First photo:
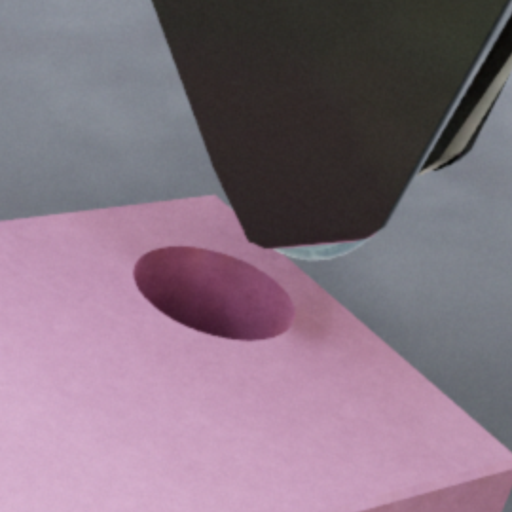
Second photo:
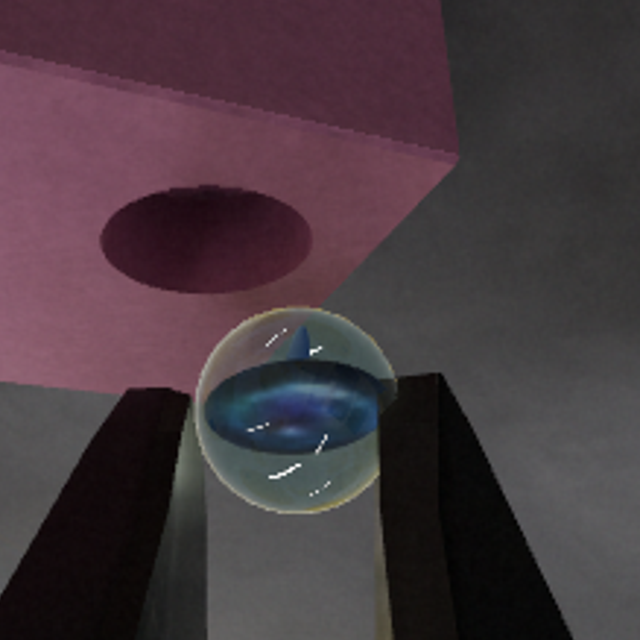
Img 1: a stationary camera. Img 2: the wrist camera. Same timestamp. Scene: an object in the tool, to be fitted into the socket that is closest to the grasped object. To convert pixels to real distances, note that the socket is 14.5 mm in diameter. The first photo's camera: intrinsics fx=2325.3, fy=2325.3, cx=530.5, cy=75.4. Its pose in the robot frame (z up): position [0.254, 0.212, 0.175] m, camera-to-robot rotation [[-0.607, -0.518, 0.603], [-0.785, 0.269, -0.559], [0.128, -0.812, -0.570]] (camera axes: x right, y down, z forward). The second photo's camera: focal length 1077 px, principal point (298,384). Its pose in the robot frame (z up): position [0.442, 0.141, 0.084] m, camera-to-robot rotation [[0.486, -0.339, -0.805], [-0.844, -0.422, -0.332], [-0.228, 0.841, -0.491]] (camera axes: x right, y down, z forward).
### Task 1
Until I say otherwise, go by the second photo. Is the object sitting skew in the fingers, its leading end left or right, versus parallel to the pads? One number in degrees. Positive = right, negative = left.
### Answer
-4.6
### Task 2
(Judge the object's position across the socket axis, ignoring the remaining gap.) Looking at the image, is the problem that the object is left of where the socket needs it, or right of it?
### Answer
It's right of it.
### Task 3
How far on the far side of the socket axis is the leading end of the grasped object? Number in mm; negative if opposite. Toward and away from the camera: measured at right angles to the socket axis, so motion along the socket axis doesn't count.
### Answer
4
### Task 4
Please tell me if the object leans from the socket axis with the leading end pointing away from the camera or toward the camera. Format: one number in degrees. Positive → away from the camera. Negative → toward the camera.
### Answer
9.2
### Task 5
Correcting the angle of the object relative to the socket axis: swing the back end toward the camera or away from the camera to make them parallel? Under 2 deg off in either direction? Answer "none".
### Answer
away
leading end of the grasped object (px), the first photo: (300,251)
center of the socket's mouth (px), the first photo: (215,292)
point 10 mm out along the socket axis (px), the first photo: (250,194)
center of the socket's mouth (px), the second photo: (207,244)
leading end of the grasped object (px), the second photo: (292,326)
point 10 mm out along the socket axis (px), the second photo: (210,379)
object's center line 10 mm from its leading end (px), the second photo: (300,450)
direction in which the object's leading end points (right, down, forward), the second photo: [-0.06, -0.85, 0.53]
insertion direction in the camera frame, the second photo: [-0.05, -0.92, 0.38]
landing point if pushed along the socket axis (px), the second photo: (289,271)
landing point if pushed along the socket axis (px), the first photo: (285,293)
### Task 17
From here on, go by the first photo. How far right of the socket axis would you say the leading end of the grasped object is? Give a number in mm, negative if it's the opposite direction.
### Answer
6
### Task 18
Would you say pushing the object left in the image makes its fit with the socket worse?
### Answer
No
